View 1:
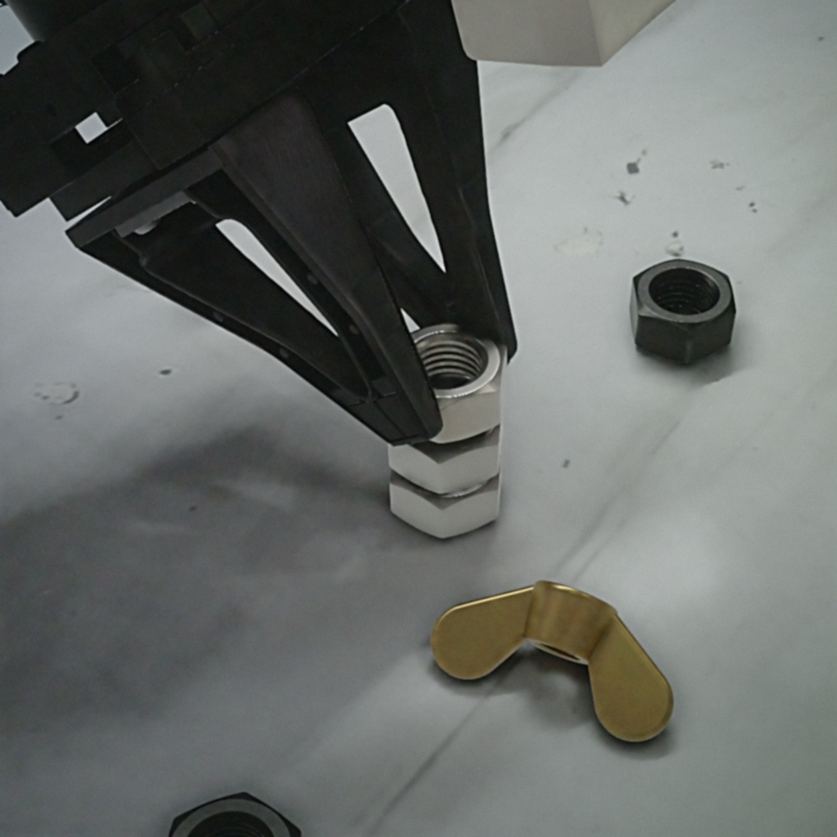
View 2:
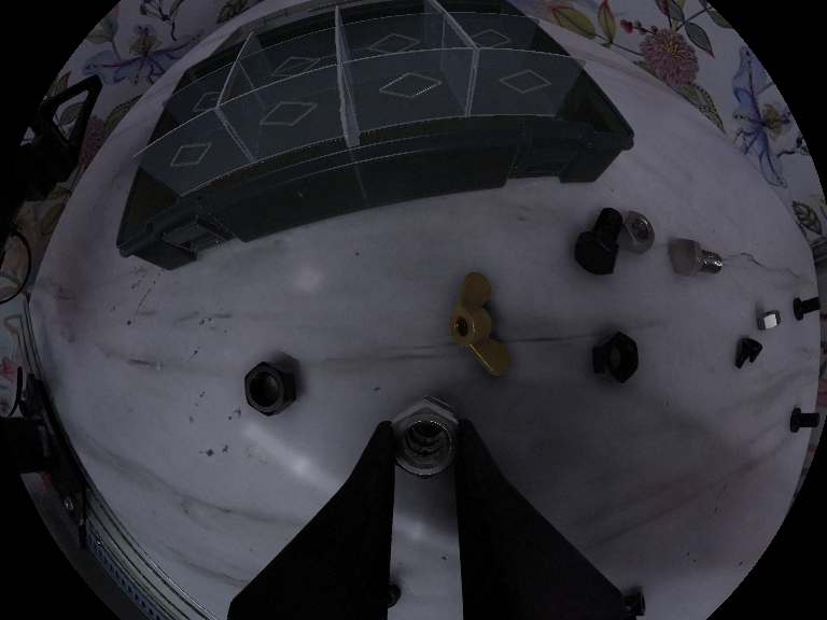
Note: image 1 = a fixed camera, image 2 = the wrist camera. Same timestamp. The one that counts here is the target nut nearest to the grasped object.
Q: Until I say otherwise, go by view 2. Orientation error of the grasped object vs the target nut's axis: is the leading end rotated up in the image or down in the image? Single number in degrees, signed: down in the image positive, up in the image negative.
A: -3
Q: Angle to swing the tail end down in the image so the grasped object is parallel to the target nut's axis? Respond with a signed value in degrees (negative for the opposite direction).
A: -3
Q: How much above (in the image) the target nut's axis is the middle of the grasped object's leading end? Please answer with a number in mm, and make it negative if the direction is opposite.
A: 0
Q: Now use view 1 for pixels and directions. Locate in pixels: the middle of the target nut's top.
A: (446, 412)
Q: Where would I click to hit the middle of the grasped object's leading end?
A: (448, 401)
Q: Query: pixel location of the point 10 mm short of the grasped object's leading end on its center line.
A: (446, 367)
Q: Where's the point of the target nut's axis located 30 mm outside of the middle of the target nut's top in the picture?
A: (446, 306)
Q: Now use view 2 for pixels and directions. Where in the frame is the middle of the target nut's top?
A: (425, 435)
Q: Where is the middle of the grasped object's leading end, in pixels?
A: (424, 436)
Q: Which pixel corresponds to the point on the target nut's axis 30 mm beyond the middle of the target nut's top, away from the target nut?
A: (425, 457)
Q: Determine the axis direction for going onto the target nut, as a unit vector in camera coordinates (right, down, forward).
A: [0.03, 0.21, 0.98]
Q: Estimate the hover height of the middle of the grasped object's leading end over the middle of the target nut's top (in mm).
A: 3
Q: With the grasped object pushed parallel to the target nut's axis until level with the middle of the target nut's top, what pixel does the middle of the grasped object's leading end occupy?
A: (424, 434)
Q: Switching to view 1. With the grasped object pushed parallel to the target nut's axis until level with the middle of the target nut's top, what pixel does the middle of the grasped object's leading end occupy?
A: (449, 412)
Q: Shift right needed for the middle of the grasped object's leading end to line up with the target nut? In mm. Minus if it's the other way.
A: 0
